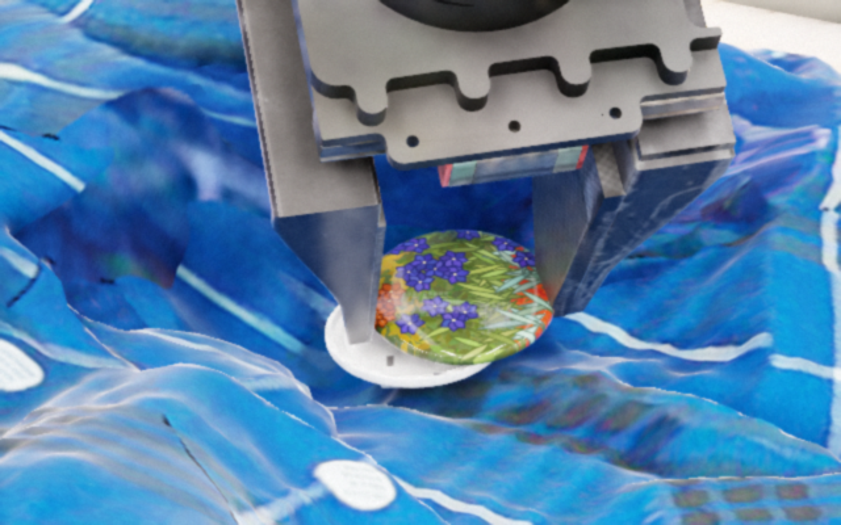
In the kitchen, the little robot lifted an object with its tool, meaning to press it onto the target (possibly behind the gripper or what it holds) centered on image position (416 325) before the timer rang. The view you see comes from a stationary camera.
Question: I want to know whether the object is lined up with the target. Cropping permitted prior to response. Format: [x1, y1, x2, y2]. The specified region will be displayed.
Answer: [220, 75, 670, 525]
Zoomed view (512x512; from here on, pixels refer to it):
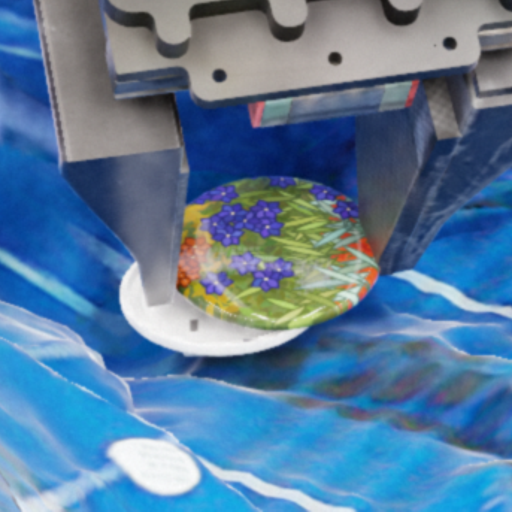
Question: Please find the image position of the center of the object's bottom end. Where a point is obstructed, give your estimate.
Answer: [273, 256]
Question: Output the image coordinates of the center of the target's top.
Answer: [223, 285]
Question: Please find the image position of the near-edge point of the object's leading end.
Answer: [277, 332]
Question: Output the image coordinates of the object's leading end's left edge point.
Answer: [164, 258]
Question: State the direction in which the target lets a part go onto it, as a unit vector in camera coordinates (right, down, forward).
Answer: [0.05, 0.85, 0.53]
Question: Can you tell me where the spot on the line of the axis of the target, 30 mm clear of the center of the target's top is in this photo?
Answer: [216, 157]
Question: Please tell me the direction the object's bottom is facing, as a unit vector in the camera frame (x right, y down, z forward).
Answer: [0.00, 0.74, 0.67]
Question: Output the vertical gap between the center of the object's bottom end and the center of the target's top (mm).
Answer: 5.1
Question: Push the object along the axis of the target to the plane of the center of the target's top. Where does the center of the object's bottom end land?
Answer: [274, 277]
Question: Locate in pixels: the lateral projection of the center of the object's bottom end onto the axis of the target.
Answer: [222, 264]
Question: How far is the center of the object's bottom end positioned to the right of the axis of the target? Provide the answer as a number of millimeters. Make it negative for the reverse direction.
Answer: 10.3
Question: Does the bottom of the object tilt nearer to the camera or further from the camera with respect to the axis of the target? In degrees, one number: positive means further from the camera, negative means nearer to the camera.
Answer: 10.1
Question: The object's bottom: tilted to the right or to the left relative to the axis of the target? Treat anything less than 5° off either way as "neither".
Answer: neither
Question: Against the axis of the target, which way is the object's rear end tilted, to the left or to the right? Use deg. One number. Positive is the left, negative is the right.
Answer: -2.2
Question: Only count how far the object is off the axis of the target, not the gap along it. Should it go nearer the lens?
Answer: Yes
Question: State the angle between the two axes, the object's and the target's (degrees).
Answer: 10.4
